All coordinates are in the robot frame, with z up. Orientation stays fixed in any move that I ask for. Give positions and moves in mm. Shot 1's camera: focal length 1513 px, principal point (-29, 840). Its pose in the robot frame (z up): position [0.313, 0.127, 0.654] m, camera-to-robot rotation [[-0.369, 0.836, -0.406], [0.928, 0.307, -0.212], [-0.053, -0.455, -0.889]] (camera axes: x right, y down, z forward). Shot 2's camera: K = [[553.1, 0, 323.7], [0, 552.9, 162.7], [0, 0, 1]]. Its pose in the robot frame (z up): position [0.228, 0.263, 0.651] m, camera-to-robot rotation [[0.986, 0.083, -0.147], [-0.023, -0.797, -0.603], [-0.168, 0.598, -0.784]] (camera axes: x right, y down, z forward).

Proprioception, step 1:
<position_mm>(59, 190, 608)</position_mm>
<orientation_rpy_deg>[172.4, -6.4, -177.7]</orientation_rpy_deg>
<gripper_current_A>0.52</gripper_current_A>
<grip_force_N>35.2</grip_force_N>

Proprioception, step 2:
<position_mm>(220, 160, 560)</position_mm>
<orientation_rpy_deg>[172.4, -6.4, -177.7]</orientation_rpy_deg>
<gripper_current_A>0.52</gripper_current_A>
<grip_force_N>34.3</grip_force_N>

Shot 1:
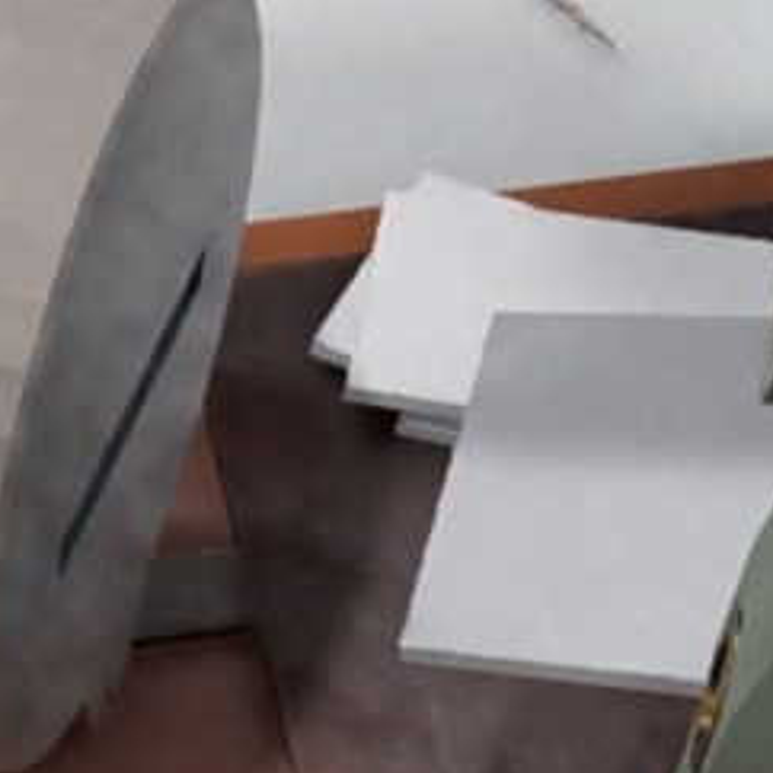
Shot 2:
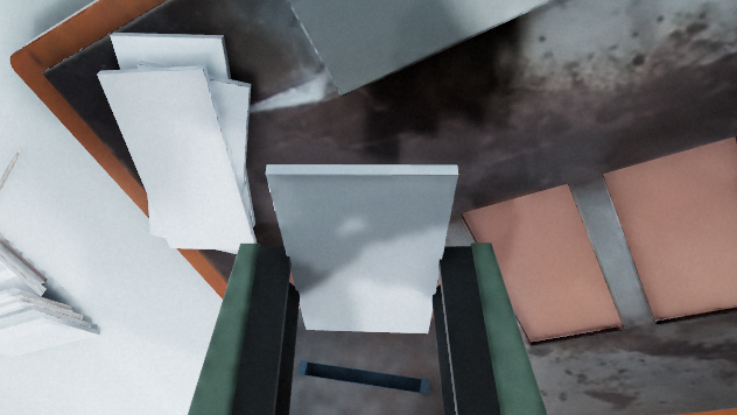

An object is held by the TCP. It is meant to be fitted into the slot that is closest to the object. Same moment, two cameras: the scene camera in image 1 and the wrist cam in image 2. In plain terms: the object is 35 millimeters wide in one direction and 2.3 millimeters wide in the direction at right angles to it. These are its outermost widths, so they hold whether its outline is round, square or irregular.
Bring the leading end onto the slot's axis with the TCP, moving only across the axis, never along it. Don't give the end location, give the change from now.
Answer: (0, 0, -2)
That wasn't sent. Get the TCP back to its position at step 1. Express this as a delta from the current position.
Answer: (-161, 30, 48)
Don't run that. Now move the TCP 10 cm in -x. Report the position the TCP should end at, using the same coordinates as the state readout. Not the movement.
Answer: (120, 160, 560)
